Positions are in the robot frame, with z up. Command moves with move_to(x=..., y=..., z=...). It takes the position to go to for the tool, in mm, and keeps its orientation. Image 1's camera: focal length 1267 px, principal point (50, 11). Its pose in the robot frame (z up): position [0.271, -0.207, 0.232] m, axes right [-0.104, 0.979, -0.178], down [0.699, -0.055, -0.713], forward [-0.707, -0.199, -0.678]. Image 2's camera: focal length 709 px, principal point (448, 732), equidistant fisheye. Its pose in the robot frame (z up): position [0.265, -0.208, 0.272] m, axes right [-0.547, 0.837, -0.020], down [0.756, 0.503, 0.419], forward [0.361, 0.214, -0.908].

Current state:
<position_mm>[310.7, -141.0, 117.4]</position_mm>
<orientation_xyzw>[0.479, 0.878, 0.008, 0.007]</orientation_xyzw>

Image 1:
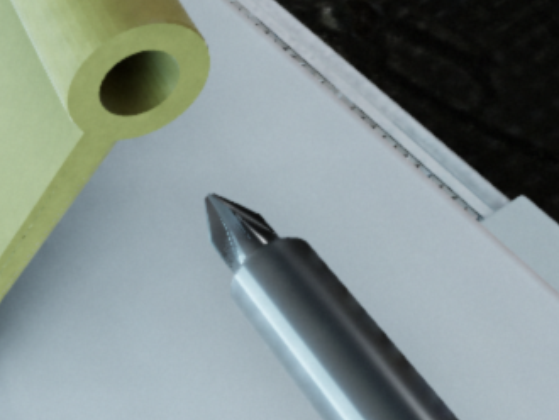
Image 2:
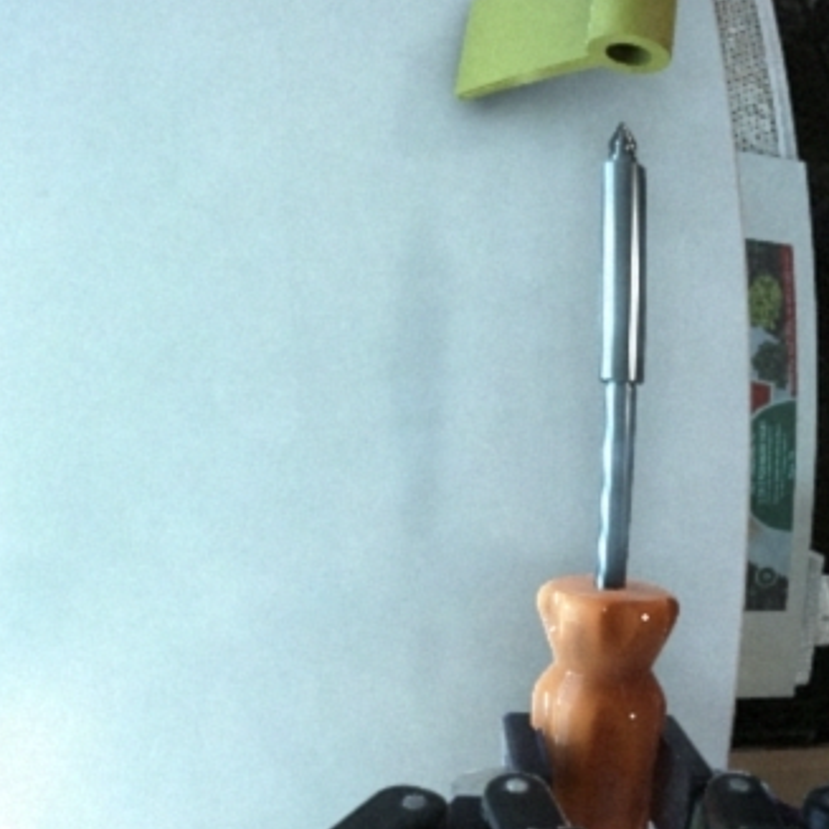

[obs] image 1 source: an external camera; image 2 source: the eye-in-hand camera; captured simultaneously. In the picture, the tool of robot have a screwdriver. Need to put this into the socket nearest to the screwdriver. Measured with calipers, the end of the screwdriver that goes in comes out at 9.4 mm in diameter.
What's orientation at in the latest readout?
[0.479, 0.878, 0.008, 0.007]
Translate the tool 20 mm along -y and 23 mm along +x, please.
move_to(x=333.7, y=-161.0, z=117.4)
